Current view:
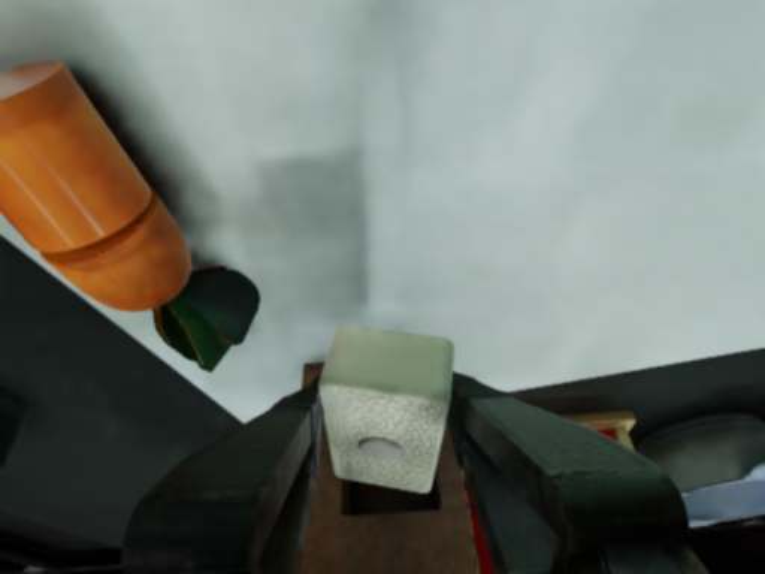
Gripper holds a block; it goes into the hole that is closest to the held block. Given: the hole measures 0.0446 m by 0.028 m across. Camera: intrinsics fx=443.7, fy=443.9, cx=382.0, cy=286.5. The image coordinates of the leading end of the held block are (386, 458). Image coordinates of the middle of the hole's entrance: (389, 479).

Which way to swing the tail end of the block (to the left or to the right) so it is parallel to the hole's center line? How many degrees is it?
left, 4°

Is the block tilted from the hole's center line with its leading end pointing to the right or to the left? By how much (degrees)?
left, 4°

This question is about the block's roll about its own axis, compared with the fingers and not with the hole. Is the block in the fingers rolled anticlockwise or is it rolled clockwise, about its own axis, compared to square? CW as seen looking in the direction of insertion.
clockwise

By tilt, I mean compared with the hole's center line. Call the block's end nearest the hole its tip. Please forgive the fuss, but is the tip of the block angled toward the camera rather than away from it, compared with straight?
Yes

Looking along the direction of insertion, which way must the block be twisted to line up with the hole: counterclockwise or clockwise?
counterclockwise

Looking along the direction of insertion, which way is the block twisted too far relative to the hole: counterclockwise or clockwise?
clockwise
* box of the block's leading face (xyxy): [336, 426, 433, 495]
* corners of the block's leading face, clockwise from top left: (349, 426), (433, 440), (427, 495), (336, 478)
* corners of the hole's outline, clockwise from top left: (342, 452), (434, 446), (442, 509), (341, 516)
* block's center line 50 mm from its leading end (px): (384, 396)
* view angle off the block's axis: 23°
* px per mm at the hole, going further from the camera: 2.3
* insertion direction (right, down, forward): [0.08, 0.66, 0.75]
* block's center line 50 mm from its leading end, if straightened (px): (376, 404)
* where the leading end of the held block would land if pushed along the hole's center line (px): (390, 478)
